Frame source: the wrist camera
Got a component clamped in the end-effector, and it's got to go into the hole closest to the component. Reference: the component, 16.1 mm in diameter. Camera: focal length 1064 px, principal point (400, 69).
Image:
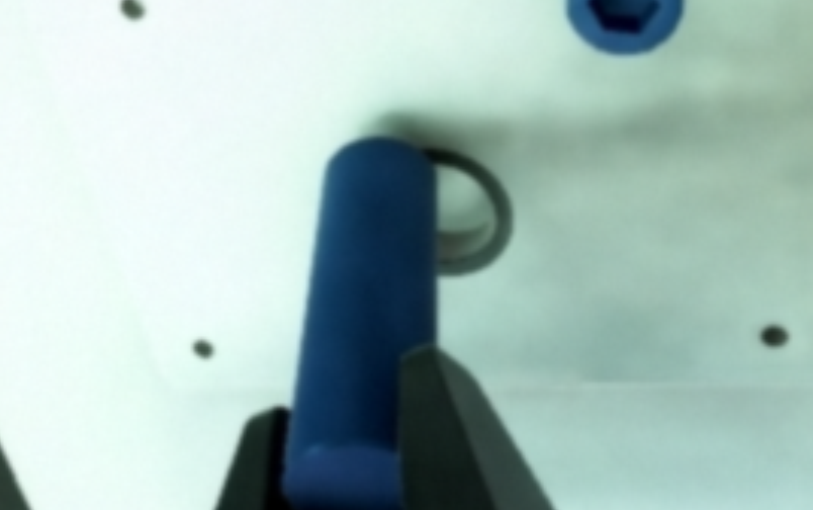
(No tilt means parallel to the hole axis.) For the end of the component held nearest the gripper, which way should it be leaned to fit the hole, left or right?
left
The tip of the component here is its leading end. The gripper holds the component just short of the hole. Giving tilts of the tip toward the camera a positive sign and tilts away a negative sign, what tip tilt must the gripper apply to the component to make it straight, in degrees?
-5°
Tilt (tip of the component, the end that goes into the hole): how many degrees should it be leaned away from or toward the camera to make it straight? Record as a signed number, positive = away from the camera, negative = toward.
5°
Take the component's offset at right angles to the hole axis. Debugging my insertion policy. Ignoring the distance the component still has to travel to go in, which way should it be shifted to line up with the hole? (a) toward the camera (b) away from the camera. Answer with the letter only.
b
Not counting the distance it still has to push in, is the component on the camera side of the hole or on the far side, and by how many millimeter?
On the camera side, 5.5 mm.
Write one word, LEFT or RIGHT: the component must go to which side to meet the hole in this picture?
RIGHT
